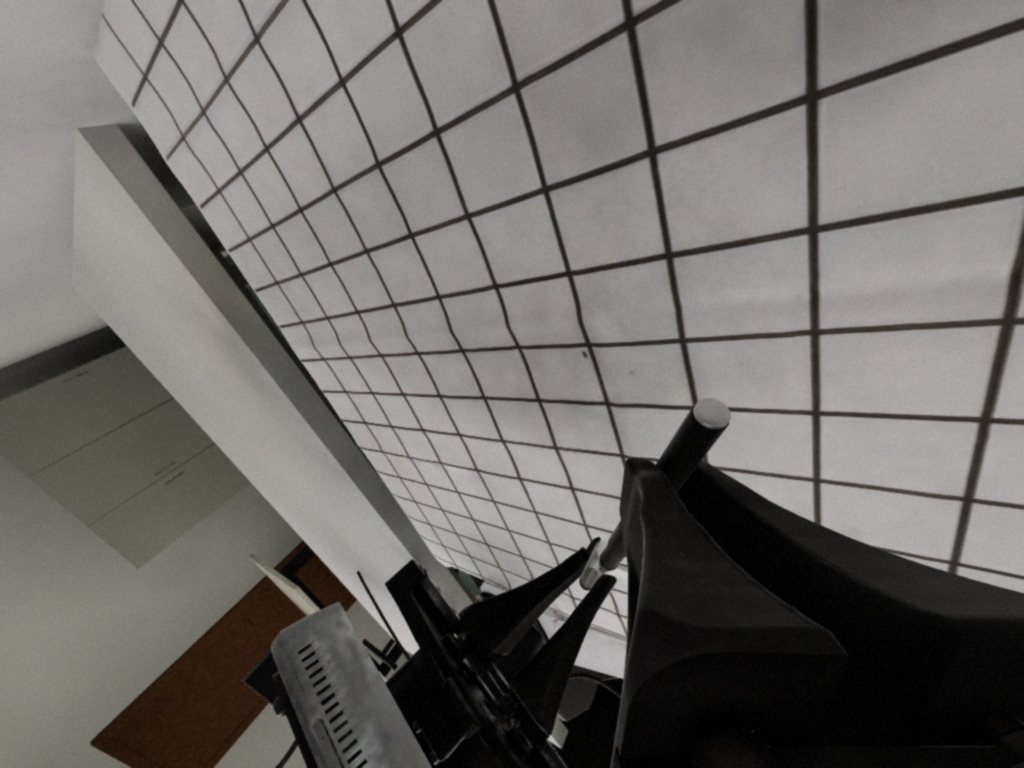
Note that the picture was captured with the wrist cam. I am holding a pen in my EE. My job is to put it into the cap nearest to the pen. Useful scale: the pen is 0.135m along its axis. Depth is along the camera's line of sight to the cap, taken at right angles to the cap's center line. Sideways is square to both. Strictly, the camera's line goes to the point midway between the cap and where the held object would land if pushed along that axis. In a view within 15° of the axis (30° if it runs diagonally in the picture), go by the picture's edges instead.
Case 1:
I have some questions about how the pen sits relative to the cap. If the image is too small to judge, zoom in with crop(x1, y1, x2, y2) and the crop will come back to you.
crop(540, 510, 650, 620)
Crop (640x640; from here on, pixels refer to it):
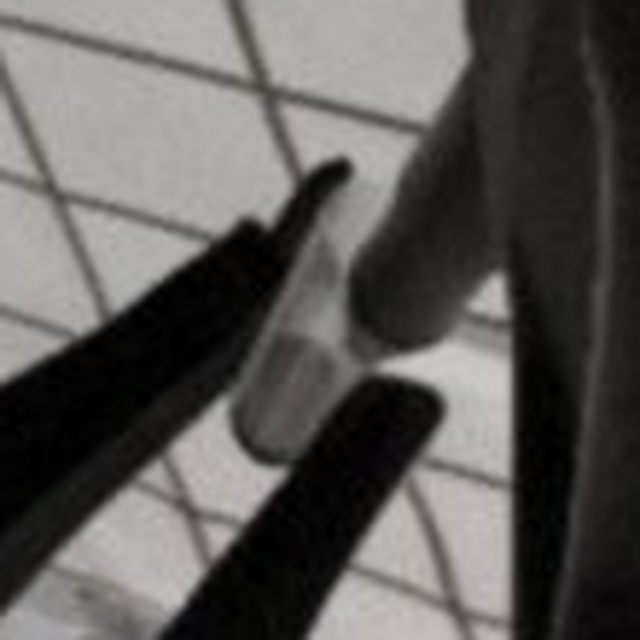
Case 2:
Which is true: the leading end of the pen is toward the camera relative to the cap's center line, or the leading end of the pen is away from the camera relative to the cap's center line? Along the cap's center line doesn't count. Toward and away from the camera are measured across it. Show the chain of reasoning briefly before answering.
Leading end at (367, 343), cap at (377, 233)
Gap along the axis ≈ 1.4 mm
Pushed straight in, it lands at (363, 349)
Its miss has a component of 103.9 px toward the camera
Scale that way ≈ 10.88 px/mm
Offset = 103.9 / 10.88 = 9.5 mm
Answer: Toward
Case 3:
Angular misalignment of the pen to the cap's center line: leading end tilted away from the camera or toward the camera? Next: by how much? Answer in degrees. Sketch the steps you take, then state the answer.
If it were straight, the pen would be seen about 27° from end-on
It's seen about 18° from end-on
Its tail end leans 27 - 18 = 9° toward the camera, so its leading end points away from the camera
Answer: Away, 9°
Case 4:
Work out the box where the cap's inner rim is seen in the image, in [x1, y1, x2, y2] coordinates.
[324, 182, 430, 286]
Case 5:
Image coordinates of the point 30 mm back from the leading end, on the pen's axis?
(440, 237)
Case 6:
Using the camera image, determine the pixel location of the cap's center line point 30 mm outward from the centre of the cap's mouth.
(470, 63)
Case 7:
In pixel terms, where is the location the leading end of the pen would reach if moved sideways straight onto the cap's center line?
(381, 226)
